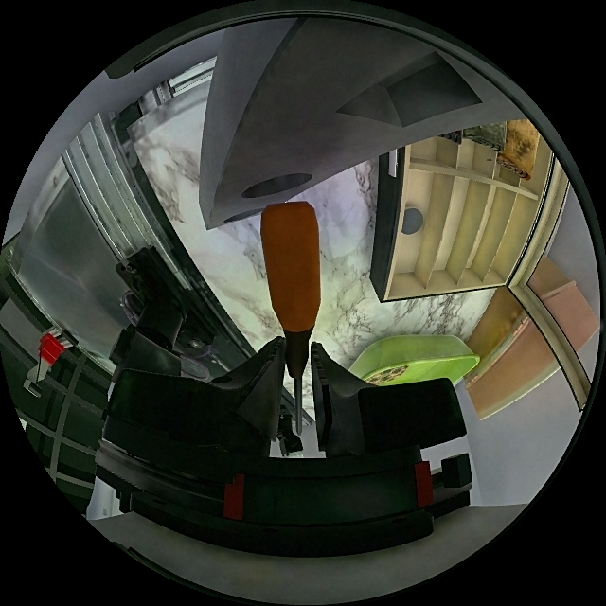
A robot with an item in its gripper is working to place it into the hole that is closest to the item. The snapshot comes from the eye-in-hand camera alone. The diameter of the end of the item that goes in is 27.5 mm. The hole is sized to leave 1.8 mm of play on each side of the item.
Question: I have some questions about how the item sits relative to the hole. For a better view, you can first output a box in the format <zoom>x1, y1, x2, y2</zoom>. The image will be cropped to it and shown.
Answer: <zoom>140, 140, 410, 410</zoom>
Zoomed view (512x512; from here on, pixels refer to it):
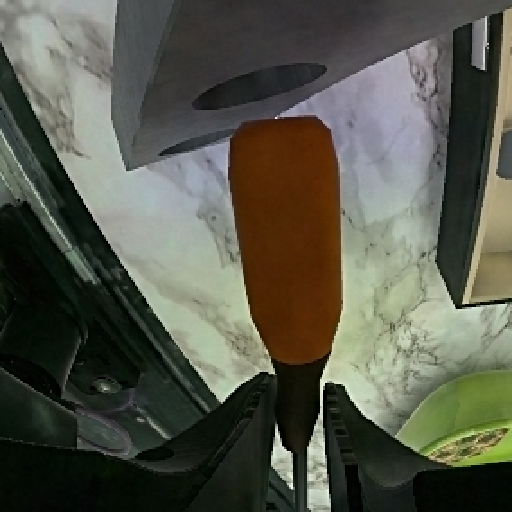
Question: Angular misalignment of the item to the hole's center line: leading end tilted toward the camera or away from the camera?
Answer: toward
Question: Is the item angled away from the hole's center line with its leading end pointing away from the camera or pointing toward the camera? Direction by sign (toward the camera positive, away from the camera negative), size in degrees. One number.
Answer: 8
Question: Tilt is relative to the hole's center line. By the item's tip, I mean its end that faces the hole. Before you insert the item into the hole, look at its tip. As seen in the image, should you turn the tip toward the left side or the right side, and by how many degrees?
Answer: The left side, 12 degrees
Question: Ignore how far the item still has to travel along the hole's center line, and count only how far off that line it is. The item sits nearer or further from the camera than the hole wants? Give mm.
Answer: Further, 8 mm.
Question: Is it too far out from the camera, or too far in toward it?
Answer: Too far out from the camera, 8 mm.
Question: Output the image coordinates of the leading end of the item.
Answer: (280, 116)
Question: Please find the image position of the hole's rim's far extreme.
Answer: (263, 99)
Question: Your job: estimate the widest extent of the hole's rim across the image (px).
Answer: 140 px
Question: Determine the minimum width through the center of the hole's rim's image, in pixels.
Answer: 29 px
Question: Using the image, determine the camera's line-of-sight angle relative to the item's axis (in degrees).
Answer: 90 deg
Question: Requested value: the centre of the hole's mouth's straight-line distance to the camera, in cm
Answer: 9.4 cm
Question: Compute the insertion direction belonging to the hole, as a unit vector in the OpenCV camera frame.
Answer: [-0.26, -0.90, -0.34]
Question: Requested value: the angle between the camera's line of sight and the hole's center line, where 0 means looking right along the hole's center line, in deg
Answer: 78 deg
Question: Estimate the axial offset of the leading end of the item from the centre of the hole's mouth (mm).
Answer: 7 mm
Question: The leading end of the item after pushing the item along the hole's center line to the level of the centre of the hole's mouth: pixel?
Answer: (272, 91)
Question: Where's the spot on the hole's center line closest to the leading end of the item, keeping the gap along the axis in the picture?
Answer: (267, 115)
